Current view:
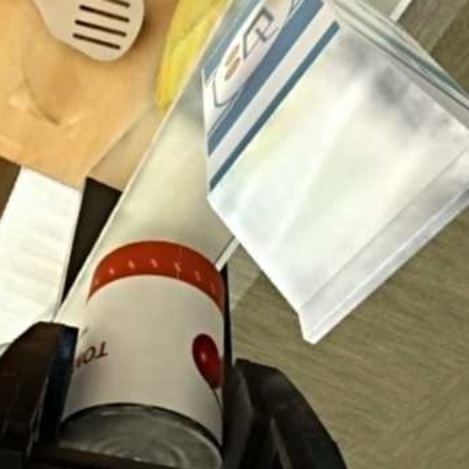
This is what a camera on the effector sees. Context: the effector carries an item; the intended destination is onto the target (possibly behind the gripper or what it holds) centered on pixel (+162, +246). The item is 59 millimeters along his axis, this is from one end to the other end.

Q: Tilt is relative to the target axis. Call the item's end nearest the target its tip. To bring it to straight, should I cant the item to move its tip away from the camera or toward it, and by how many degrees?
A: Tip away from the camera, 7°
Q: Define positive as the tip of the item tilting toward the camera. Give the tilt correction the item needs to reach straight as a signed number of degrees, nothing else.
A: -7
